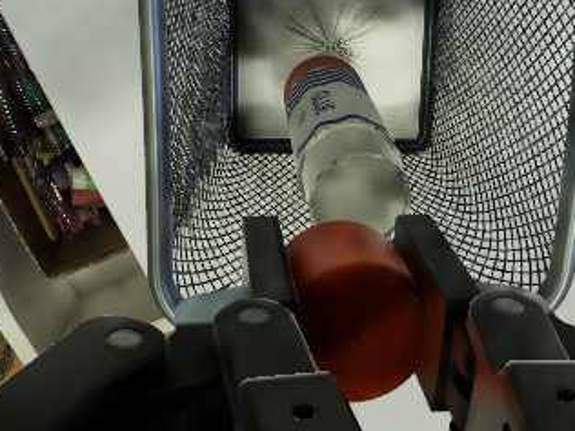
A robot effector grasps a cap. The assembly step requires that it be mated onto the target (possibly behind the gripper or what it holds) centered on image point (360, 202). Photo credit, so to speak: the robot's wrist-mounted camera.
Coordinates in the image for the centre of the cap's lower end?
[336, 285]
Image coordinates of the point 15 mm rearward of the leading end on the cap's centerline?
[349, 316]
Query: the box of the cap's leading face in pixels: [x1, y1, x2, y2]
[267, 219, 403, 347]
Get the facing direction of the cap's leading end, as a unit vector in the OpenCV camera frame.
[0.03, -0.20, 0.98]
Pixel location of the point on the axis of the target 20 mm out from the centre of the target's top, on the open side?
[371, 237]
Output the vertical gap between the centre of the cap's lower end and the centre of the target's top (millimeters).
28.9
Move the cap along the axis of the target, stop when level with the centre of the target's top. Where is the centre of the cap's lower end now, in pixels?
[325, 228]
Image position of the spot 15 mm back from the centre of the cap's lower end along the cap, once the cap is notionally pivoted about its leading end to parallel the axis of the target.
[343, 322]
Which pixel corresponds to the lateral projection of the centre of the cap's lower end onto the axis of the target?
[377, 256]
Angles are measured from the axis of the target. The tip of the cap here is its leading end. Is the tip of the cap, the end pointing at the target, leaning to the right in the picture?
No
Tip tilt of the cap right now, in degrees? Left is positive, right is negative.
+5°
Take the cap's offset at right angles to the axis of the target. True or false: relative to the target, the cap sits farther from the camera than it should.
True
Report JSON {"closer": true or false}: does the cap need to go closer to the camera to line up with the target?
{"closer": true}
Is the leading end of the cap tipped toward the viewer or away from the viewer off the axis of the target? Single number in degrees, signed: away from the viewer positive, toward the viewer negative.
4
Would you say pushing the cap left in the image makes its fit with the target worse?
Yes
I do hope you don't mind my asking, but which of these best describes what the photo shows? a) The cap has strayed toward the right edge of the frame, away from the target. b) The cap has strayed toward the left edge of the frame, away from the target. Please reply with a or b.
b
